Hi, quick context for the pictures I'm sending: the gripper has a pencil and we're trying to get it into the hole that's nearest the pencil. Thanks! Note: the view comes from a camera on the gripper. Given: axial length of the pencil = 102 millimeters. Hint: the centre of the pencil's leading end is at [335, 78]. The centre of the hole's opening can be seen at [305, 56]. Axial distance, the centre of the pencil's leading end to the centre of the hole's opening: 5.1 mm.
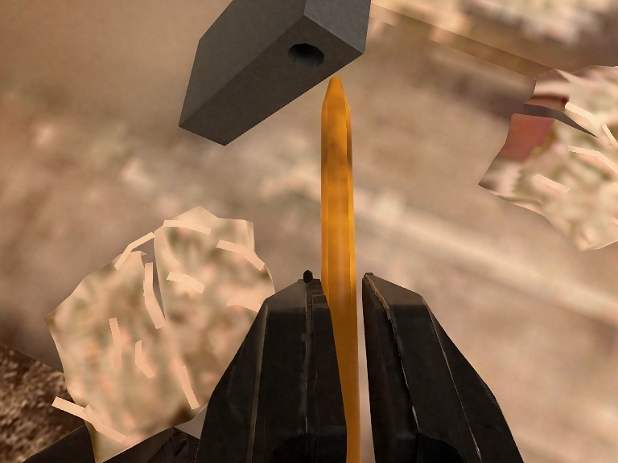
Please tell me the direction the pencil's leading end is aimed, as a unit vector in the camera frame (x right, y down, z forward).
[0.01, -0.94, 0.34]
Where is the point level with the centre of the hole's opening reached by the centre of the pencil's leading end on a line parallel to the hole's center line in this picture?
[337, 62]
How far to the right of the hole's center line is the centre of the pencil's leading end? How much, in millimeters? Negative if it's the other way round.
+8.6
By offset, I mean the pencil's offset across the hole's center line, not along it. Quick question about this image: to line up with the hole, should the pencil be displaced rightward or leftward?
It should be displaced leftward.
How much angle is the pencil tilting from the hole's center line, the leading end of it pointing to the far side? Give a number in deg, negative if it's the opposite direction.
+3.5
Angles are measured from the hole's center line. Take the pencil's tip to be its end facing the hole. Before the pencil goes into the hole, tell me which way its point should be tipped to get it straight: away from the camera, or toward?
Toward
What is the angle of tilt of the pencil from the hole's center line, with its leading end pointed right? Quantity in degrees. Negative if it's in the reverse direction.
-7.4
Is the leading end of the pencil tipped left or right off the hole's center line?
Left
